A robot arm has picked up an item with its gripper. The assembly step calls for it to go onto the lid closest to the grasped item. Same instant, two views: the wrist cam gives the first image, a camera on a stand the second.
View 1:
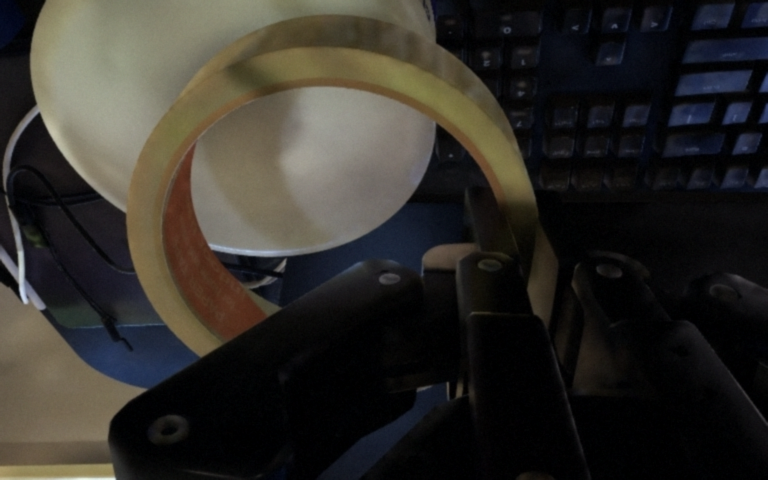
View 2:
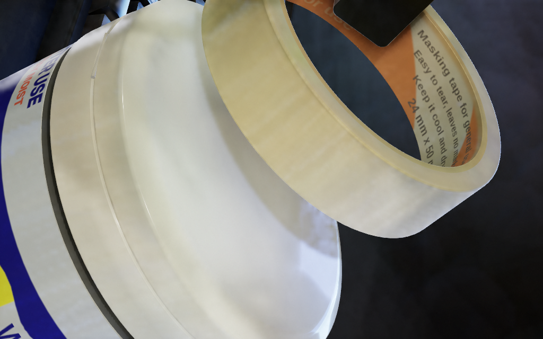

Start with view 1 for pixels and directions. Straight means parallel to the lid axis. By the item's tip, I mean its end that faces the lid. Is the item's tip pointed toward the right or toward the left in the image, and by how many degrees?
Toward the right, 3°

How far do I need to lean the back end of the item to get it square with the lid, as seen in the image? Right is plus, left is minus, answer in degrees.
3°

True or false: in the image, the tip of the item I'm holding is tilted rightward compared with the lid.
True

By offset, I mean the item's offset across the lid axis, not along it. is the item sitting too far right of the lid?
yes

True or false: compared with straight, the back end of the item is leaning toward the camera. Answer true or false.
true

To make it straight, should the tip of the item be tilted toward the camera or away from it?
The tip should be tilted 16° toward the camera.
